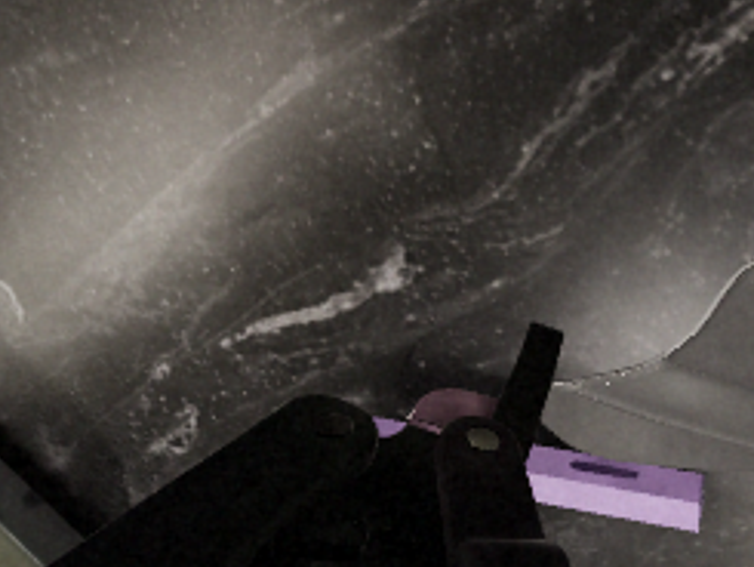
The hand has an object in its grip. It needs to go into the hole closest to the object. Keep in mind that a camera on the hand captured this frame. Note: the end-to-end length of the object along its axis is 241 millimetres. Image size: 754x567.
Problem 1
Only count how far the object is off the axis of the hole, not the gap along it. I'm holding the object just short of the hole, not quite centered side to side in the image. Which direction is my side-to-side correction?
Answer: Rightward.

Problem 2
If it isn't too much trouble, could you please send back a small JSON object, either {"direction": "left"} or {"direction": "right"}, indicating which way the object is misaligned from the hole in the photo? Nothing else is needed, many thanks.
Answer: {"direction": "left"}

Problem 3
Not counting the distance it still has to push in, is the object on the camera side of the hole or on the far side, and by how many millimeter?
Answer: On the far side, 4.9 mm.

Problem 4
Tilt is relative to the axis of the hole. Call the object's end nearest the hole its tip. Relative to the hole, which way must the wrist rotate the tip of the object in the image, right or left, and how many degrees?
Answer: Right, 11 degrees

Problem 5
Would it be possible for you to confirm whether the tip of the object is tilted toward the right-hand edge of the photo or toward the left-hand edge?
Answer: It is tilted toward the left-hand edge.

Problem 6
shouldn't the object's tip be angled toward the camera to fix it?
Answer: yes

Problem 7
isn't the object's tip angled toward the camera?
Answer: no
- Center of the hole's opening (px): (604, 470)
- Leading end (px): (594, 454)
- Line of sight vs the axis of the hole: 21°
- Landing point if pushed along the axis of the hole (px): (595, 458)
